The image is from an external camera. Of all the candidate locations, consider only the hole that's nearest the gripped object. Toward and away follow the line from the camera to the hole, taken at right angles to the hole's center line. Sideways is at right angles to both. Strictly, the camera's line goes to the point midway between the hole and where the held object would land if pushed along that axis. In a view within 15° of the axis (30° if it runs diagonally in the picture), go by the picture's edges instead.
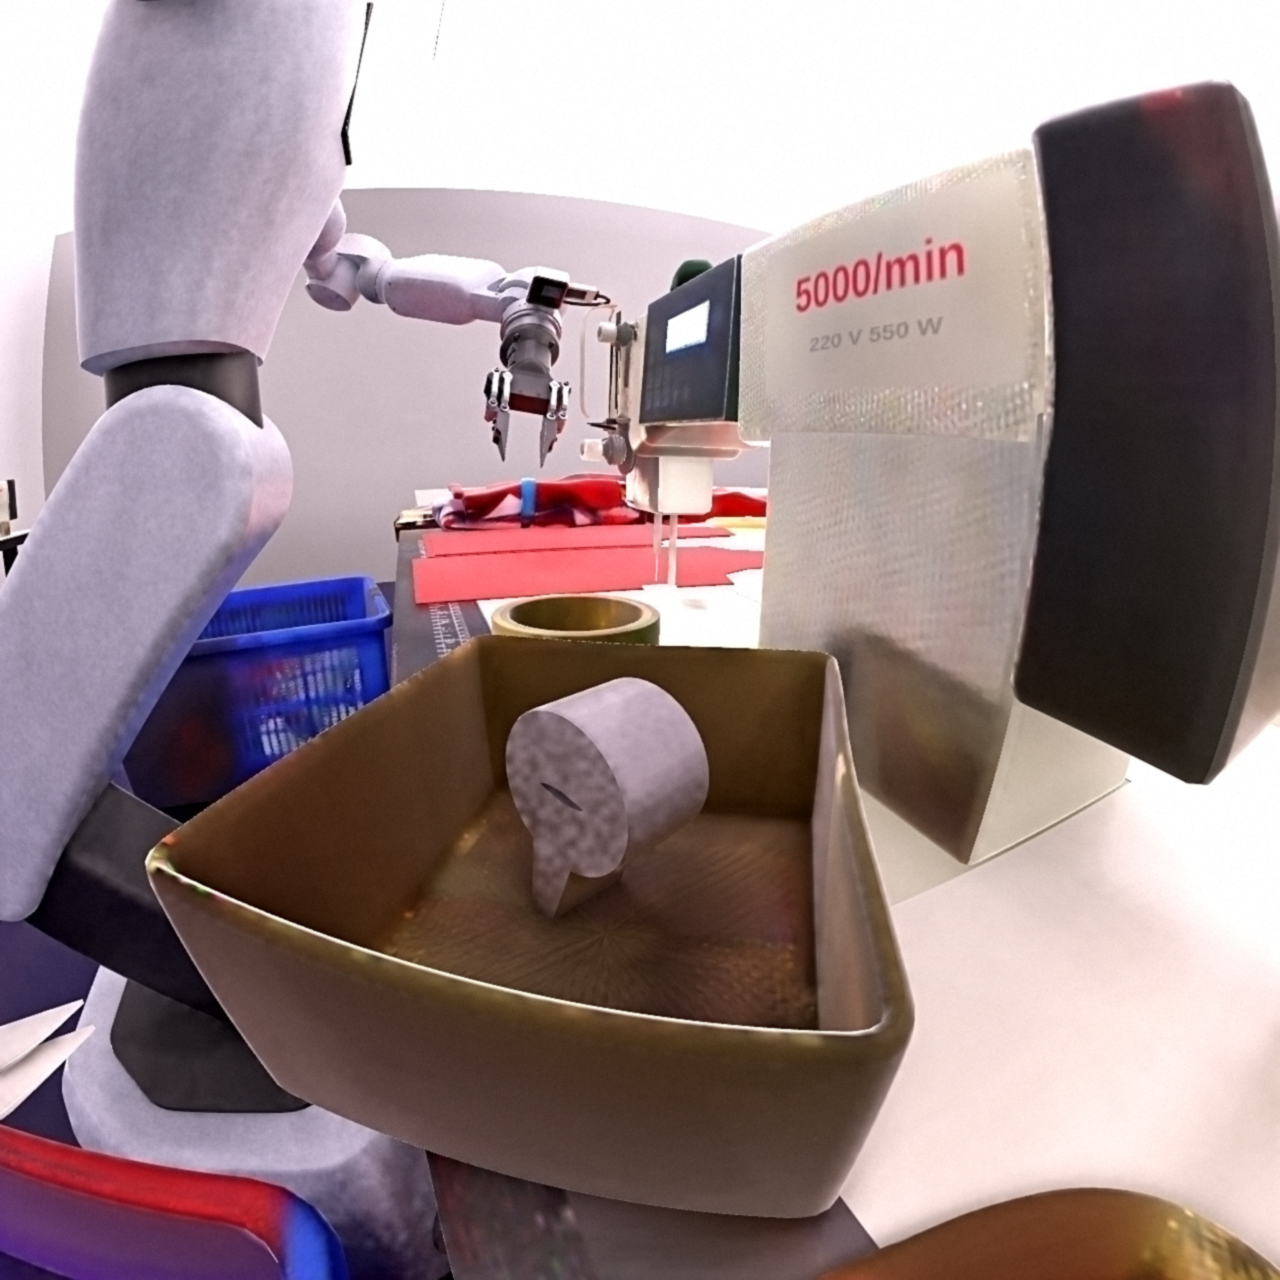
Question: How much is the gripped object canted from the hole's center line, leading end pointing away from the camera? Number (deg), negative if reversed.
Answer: 0
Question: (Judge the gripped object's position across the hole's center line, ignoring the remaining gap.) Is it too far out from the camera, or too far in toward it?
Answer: Too far out from the camera, 3 mm.
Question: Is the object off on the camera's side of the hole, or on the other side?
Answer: the other side
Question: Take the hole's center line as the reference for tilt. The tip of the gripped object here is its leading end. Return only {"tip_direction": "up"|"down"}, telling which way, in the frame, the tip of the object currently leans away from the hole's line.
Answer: {"tip_direction": "up"}
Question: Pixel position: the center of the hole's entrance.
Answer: (561, 796)
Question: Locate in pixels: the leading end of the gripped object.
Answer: (88, 1013)
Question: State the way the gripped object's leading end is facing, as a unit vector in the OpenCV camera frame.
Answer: [0.56, -0.35, 0.75]
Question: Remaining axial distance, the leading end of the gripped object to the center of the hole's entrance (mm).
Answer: 105 mm
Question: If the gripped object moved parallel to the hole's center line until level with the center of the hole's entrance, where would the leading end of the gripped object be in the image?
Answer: (560, 809)
